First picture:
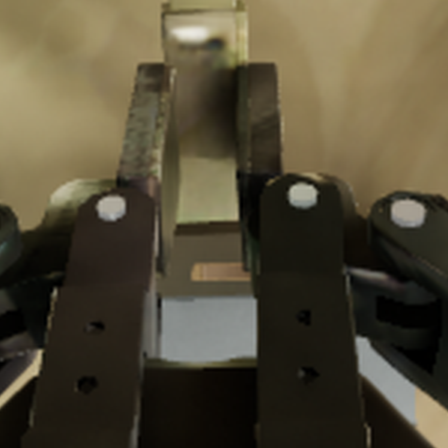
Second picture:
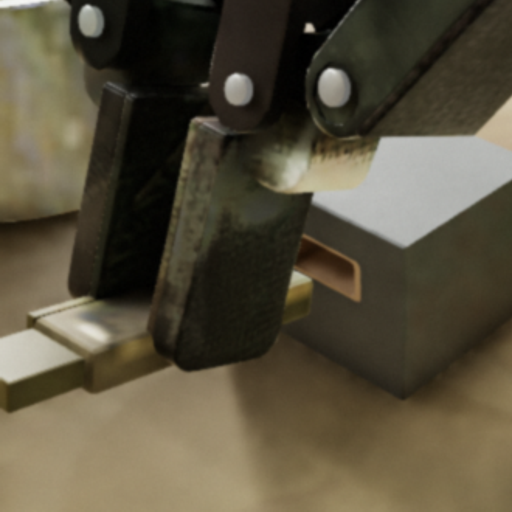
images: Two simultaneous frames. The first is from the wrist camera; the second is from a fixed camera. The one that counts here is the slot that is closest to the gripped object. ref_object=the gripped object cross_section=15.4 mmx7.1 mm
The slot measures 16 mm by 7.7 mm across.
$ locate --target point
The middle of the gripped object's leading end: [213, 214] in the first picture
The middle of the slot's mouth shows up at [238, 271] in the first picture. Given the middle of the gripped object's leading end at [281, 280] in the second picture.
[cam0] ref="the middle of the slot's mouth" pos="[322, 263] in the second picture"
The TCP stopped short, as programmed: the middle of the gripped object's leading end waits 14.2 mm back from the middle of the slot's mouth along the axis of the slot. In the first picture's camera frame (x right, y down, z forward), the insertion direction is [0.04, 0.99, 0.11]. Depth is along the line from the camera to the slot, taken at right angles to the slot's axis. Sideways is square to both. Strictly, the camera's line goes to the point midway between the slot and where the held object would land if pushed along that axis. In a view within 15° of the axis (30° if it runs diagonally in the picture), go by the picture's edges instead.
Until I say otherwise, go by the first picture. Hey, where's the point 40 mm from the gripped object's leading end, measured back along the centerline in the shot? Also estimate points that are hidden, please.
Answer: [203, 25]
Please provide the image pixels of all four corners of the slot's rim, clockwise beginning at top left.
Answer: [200, 265], [277, 262], [278, 277], [198, 280]
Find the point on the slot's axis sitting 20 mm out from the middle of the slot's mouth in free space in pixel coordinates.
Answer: [234, 175]
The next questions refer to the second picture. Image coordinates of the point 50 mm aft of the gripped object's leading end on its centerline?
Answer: [20, 367]
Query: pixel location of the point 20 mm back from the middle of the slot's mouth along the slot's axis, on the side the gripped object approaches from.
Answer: [239, 313]
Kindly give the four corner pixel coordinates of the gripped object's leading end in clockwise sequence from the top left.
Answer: [251, 246], [316, 277], [312, 315], [248, 284]
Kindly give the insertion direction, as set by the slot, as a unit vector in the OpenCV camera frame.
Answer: [0.60, -0.41, 0.68]
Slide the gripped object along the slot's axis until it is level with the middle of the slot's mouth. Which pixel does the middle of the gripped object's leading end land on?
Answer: [339, 245]
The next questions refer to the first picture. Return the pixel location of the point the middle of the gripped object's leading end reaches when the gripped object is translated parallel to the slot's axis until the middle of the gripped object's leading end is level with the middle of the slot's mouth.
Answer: [215, 283]
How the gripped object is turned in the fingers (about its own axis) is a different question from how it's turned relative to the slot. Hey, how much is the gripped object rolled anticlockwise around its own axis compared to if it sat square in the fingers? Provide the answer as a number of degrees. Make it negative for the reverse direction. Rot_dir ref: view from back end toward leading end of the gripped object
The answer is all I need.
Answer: +3
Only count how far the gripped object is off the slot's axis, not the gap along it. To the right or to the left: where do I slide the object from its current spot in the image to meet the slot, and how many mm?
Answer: To the right, 4.6 mm
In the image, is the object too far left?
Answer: Yes
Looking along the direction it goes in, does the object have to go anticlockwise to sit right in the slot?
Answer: No
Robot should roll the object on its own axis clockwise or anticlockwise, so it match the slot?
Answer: clockwise
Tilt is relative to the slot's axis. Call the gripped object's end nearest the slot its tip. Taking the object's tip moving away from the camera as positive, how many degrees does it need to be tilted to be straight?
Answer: -13°
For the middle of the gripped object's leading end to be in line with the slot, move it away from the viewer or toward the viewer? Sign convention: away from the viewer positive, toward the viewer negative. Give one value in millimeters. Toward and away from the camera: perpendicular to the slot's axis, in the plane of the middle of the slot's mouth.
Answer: +5.7
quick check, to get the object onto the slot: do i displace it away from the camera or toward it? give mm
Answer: away from the camera, 5.7 mm
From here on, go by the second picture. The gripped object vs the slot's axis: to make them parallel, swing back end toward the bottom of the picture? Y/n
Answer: yes
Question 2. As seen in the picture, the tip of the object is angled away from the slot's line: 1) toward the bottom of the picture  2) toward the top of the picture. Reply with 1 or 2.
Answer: 1
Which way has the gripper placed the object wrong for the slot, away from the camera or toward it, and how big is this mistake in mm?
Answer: Toward the camera, 7.2 mm.
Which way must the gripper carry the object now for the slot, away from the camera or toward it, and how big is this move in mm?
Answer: Away from the camera, 7.2 mm.
